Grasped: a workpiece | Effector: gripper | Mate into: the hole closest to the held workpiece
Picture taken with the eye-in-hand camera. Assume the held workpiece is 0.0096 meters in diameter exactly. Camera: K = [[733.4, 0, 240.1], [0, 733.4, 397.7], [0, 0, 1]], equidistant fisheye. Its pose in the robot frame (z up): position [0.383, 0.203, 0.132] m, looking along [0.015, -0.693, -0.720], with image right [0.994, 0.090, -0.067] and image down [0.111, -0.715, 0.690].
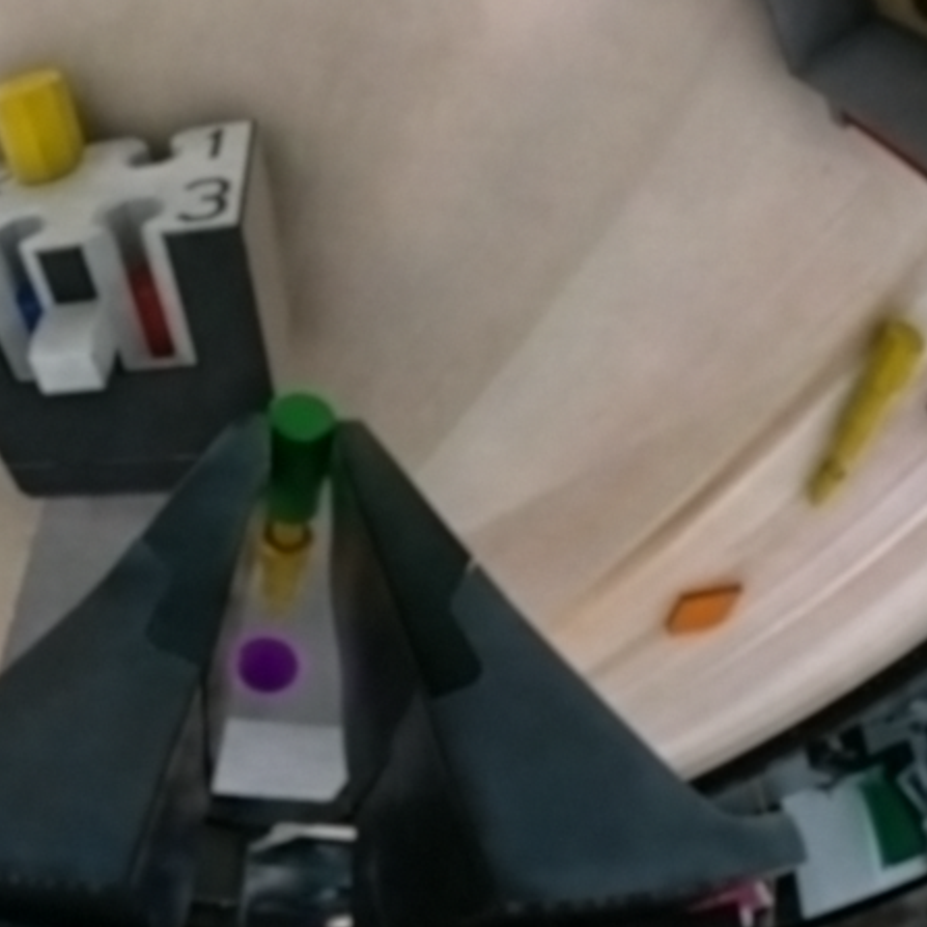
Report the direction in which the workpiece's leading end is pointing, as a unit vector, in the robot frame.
[0.06, -1.00, 0.01]
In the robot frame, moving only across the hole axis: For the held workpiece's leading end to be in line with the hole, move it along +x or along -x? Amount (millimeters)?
+x, 0.5 mm
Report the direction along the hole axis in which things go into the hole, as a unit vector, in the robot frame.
[0.00, -1.00, 0.00]
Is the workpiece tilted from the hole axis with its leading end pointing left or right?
right
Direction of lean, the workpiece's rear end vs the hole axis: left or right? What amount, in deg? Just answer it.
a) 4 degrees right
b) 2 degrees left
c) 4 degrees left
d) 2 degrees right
c
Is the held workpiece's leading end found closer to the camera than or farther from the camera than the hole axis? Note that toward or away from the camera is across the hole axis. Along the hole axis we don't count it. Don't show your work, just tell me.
farther
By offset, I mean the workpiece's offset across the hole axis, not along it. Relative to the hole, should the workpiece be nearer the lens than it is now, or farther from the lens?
Nearer
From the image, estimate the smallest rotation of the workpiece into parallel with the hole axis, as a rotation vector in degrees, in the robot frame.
[1, 0, -4]
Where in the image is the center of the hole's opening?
[267, 664]
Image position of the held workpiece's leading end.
[275, 617]
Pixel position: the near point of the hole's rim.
[260, 689]
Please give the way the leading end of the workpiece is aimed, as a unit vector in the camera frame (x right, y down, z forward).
[-0.03, 0.73, 0.68]
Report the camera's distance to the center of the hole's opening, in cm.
16.1 cm
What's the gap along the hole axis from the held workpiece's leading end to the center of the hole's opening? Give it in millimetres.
18.0 mm
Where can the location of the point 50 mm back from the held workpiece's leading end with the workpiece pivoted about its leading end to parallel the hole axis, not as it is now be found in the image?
[320, 448]
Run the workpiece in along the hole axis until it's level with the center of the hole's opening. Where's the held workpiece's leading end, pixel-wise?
[265, 656]
